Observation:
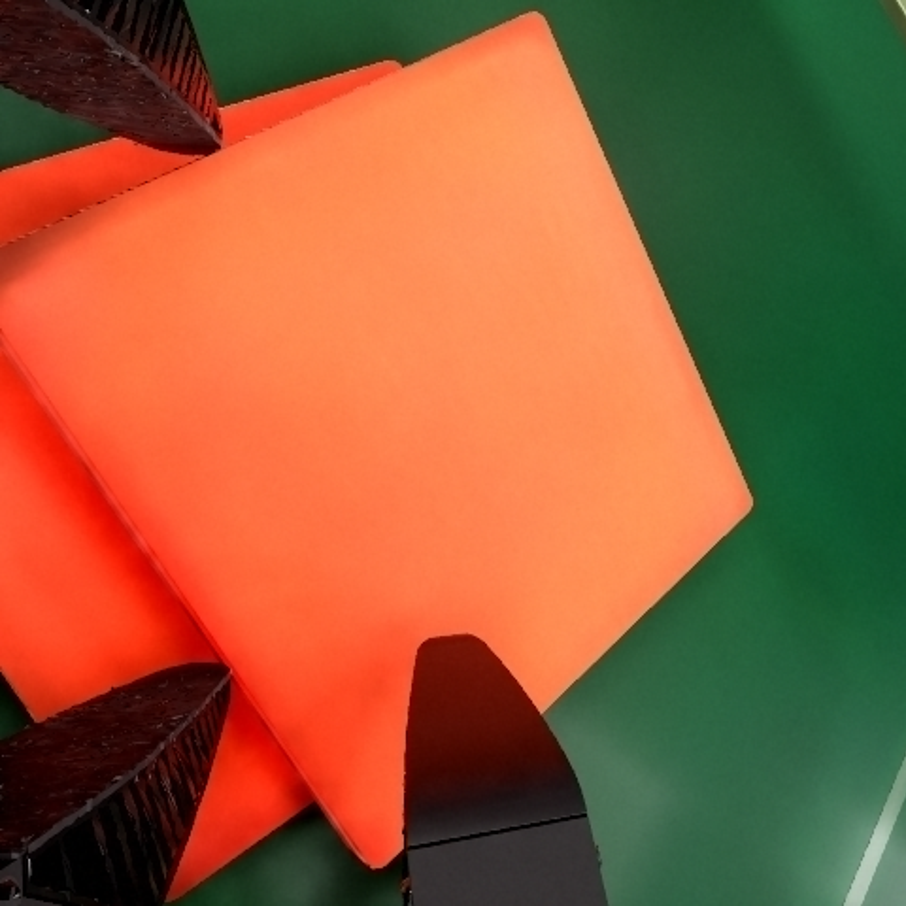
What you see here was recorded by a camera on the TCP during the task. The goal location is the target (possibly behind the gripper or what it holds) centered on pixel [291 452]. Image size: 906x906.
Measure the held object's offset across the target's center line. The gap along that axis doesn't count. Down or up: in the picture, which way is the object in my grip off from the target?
up

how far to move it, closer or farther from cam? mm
closer, 29 mm

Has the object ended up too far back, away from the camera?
Yes

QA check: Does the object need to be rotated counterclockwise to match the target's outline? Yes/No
No

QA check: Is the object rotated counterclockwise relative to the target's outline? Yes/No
Yes

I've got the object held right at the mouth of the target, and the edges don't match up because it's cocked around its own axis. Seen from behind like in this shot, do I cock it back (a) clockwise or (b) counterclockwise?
a

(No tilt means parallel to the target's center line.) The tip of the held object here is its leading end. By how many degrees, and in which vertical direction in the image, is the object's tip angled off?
6.6° up

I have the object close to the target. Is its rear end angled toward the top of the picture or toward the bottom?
Bottom
